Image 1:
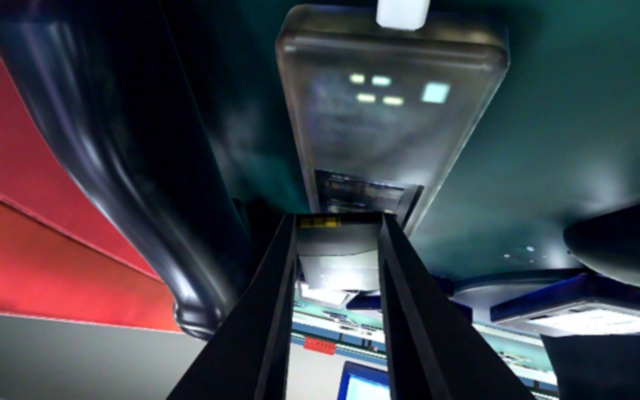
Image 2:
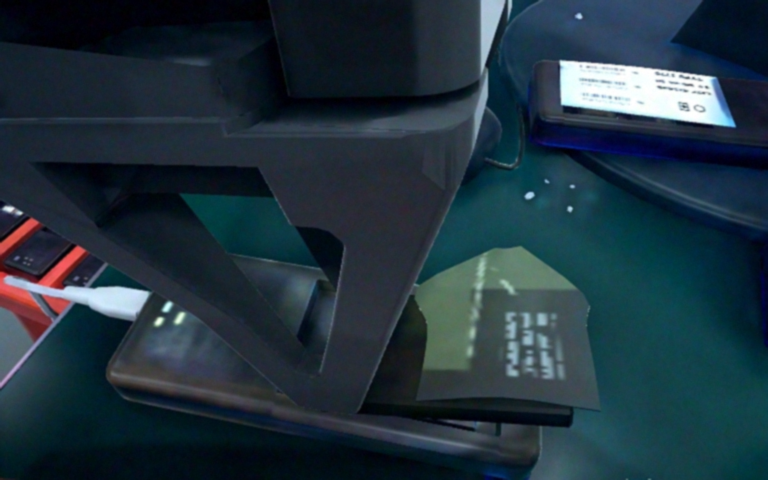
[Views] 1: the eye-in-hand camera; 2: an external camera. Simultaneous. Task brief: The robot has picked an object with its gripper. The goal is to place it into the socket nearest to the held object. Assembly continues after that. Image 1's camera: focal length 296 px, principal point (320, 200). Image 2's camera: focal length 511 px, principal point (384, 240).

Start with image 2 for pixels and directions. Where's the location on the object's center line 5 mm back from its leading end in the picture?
(443, 344)
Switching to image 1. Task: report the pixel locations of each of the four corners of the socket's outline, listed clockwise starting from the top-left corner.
(312, 168), (426, 185), (397, 243), (323, 230)
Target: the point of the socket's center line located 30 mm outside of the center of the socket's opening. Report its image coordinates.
(350, 286)
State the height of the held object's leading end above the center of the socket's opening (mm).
12.7
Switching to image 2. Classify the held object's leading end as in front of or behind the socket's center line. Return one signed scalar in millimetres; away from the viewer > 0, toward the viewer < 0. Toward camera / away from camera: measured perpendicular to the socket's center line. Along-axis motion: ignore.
-8.0
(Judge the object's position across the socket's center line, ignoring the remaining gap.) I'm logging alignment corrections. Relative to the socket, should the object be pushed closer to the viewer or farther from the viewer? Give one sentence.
It should be pushed farther from the viewer.
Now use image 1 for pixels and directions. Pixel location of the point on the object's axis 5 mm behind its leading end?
(339, 258)
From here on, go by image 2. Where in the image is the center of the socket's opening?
(398, 349)
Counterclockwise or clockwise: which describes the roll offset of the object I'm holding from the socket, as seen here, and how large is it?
Counterclockwise, 2°.
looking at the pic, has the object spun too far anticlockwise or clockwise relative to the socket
anticlockwise
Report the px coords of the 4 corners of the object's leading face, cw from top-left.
(353, 308), (556, 312), (572, 430), (318, 413)
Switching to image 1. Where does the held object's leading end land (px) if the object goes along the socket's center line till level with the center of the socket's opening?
(344, 221)
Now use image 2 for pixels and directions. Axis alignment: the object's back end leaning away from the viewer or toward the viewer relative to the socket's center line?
Away
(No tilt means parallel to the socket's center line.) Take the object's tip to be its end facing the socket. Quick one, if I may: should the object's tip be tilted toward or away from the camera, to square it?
Away
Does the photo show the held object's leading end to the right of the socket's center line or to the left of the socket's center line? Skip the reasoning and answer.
Right
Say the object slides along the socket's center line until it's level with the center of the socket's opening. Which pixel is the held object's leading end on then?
(440, 383)
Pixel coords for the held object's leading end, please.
(445, 359)
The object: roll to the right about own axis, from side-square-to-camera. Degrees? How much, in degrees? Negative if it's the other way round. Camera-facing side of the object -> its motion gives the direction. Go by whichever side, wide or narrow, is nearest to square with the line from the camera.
-9
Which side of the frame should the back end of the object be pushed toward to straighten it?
Right
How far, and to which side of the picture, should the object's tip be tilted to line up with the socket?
11° to the left
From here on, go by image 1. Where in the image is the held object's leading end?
(338, 248)
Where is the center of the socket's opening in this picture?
(362, 213)
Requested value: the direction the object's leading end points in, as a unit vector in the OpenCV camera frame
[0.02, -0.78, 0.63]
